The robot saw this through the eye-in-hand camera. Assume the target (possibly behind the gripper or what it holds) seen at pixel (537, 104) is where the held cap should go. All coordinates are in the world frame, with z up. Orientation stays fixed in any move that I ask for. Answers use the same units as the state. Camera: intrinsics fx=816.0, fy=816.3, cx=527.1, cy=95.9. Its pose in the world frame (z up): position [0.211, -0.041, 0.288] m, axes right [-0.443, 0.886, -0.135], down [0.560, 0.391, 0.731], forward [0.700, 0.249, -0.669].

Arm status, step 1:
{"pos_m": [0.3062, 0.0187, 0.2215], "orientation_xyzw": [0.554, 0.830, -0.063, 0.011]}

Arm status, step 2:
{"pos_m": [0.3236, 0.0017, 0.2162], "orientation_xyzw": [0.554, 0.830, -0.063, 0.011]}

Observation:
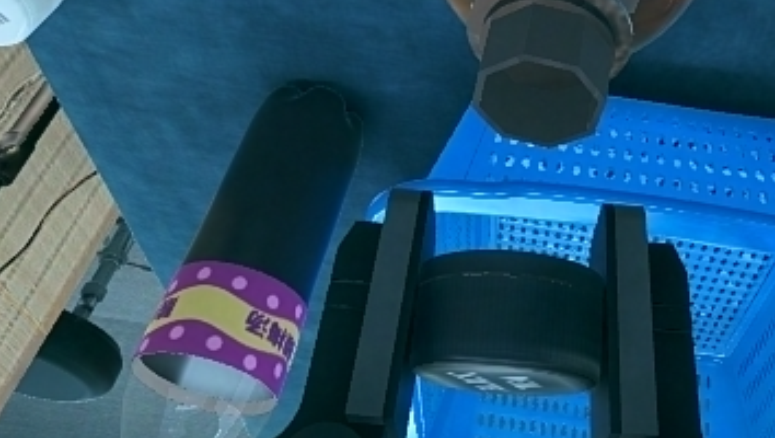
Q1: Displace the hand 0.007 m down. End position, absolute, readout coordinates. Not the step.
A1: [0.3236, 0.0017, 0.2092]

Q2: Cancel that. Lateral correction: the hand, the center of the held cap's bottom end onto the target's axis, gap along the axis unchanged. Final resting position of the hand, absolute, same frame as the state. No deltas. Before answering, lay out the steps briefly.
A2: Now at [0.3236, 0.0017, 0.2162]
Move by [-0.0086, -0.0039, 0.0000]
x: 0.3236 - 0.0086 = 0.3150
y: 0.0017 - 0.0039 = -0.0022
z: 0.2162 + 0.0000 = 0.2162
Answer: [0.3150, -0.0022, 0.2162]

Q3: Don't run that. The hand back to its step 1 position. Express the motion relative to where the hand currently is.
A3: [-0.0174, 0.0170, 0.0053]

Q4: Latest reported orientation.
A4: [0.554, 0.830, -0.063, 0.011]
